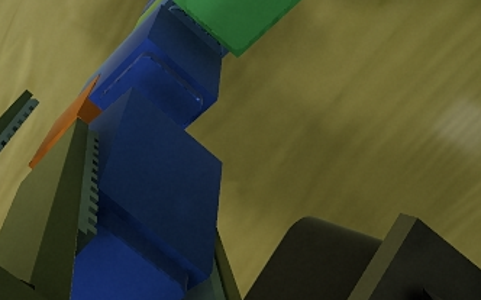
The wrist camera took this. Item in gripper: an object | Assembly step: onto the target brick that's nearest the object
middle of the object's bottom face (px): (138, 155)
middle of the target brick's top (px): (148, 105)
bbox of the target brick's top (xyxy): [93, 51, 206, 154]
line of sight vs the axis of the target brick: 27 degrees
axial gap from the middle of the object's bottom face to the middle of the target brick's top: 41.4 mm
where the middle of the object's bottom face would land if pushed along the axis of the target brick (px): (158, 92)
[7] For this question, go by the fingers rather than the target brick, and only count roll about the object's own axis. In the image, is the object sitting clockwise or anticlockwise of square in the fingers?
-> clockwise
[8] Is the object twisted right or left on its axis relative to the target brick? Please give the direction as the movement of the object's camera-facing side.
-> right
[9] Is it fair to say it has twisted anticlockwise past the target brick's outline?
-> No
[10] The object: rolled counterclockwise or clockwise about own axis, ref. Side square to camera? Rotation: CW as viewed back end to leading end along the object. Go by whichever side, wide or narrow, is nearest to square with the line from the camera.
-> clockwise
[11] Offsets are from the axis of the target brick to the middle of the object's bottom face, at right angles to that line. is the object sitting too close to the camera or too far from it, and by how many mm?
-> too close to the camera, 5.6 mm
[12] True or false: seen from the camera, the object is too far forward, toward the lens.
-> True
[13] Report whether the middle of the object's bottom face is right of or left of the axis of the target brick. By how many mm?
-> right, 1.7 mm
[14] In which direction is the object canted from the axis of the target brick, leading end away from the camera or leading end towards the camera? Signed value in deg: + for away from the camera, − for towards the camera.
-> -8
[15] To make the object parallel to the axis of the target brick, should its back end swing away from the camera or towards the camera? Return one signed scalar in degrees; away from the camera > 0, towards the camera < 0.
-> -8
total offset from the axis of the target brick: 5.9 mm
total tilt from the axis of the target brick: 8 degrees
